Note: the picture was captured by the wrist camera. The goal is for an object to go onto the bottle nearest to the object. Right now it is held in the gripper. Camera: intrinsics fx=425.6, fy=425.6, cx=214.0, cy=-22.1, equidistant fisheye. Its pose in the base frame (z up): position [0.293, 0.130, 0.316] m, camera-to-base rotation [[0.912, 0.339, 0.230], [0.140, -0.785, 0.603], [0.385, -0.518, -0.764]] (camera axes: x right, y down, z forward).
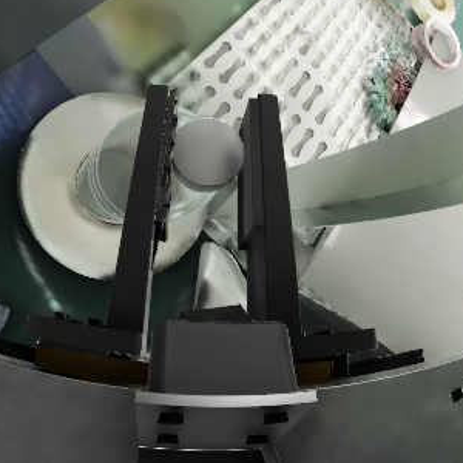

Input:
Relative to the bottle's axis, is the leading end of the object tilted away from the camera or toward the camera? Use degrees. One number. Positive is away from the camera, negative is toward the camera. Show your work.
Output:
Leading end at (204, 160)
10 mm back along its center line: (207, 153)
If it were straight, that would be at (215, 155)
The difference has a component of 5.9 px toward the camera
At about 2.65 px/mm, that's 5.9 / 2.65 = 2.2 mm
Its back end leans asin(2.2 / 10) = 13° that way, so its leading end points away from the camera
So: 13
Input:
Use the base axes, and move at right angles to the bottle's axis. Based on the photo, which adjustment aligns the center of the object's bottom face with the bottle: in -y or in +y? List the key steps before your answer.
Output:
Move down in the image ≈ -6.0 mm, along [0.60, -0.80, 0.00]
Move away from the camera ≈ 7.0 mm, along [0.80, 0.60, 0.00]
y: -6.0 × -0.8 + 7.0 × 0.6 = 9.0 mm
So: +y
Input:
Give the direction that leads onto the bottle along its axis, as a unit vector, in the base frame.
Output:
[0.00, 0.00, -1.00]
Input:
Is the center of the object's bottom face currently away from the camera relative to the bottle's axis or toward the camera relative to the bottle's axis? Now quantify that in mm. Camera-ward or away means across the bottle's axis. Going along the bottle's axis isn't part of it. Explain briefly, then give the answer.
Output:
Leading end at (204, 160), bottle at (206, 142)
Gap along the axis ≈ 7.2 mm
Pushed straight on, it lands at (197, 162)
Its miss has a component of 16.7 px toward the camera
Scale that way ≈ 2.39 px/mm
Offset = 16.7 / 2.39 = 7.0 mm
So: toward, 7.0 mm
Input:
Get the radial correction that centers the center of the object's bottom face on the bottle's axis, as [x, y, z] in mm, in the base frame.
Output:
[2.1, 9.0, 0.0]
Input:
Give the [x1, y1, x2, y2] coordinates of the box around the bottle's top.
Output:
[179, 115, 232, 169]
